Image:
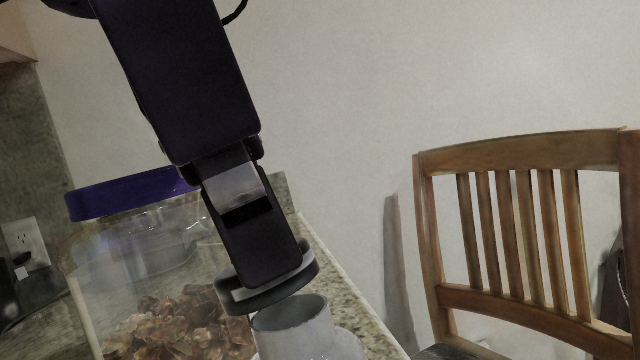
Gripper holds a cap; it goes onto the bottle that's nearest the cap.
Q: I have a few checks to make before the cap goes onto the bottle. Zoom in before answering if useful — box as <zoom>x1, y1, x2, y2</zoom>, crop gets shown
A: <zoom>150, 180, 330, 360</zoom>
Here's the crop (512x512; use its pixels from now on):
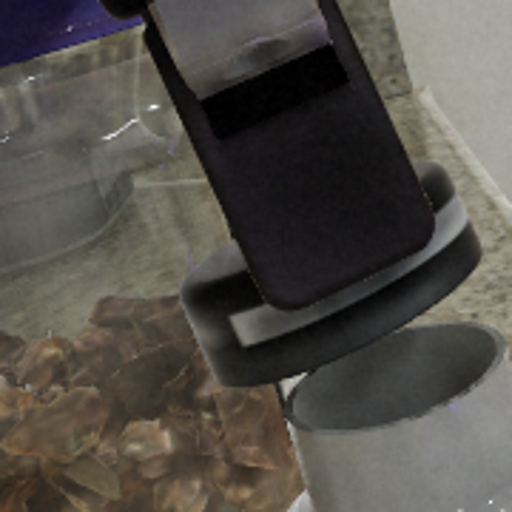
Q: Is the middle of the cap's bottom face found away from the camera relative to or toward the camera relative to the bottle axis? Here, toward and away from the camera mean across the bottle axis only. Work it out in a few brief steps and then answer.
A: Bottom at (352, 311), bottle at (395, 373)
Gap along the axis ≈ 9.5 mm
Pushed straight on, it lands at (370, 374)
Its miss has a component of 6.5 px away from the camera
Scale that way ≈ 2.84 px/mm
Offset = 6.5 / 2.84 = 2.3 mm
Answer: away
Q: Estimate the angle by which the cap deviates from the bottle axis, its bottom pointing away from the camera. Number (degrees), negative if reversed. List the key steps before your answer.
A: If it were straight, the cap would be seen about 71° from end-on
It's seen about 77° from end-on
Its top leans 77 - 71 = 6° away from the camera, so its bottom points toward the camera
Answer: -6
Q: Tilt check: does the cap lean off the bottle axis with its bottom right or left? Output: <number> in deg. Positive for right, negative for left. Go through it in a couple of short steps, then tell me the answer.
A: Bottom at (352, 311)
10 mm back along its center line: (323, 246)
If it were straight, that would be at (333, 244)
The difference has a component of 10.5 px left
At about 7.35 px/mm, that's 10.5 / 7.35 = 1.4 mm
Its top leans asin(1.4 / 10) = 8° that way, so its bottom points right
Answer: 8
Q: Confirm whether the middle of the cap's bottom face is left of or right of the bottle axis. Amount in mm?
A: left, 3.4 mm
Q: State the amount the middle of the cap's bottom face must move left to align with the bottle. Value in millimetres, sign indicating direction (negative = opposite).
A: -3.4
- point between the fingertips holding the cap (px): (345, 249)
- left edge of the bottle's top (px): (282, 411)
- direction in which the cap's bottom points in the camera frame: [0.40, 0.91, 0.04]
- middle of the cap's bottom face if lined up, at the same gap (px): (377, 309)
